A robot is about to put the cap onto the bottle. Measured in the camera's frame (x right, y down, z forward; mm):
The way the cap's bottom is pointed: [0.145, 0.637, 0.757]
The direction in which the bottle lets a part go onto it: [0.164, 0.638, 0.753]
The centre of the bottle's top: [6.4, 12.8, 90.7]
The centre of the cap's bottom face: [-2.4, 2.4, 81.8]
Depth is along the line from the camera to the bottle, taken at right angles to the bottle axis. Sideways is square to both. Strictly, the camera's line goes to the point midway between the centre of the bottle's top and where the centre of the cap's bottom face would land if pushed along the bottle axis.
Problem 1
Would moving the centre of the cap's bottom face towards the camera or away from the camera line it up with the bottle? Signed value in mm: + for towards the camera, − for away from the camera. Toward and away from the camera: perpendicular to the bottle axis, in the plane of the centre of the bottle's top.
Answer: 3
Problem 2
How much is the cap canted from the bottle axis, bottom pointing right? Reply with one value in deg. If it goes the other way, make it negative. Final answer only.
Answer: -1
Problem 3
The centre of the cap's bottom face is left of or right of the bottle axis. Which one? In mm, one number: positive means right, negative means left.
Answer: -6
